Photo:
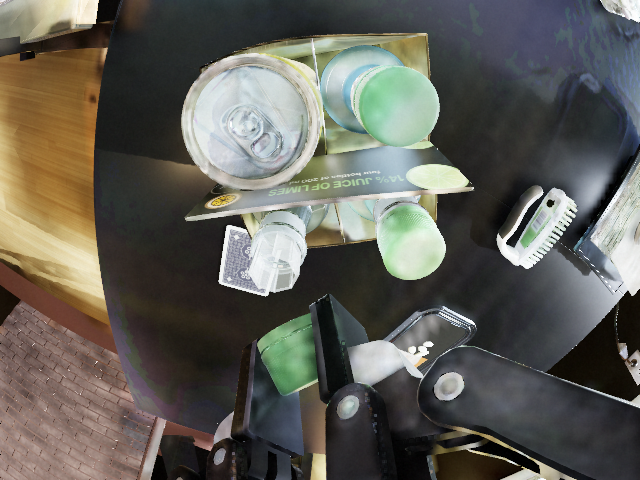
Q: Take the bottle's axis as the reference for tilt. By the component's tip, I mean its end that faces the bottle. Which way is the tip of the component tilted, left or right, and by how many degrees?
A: Left, 32 degrees

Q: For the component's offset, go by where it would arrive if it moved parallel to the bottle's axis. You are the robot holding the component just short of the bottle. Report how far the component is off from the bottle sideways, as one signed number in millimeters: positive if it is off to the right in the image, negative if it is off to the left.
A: +9.6 mm

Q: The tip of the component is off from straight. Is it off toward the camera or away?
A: toward

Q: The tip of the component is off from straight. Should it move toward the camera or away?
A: away

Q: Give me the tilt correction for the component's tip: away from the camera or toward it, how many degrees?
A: Away from the camera, 21°
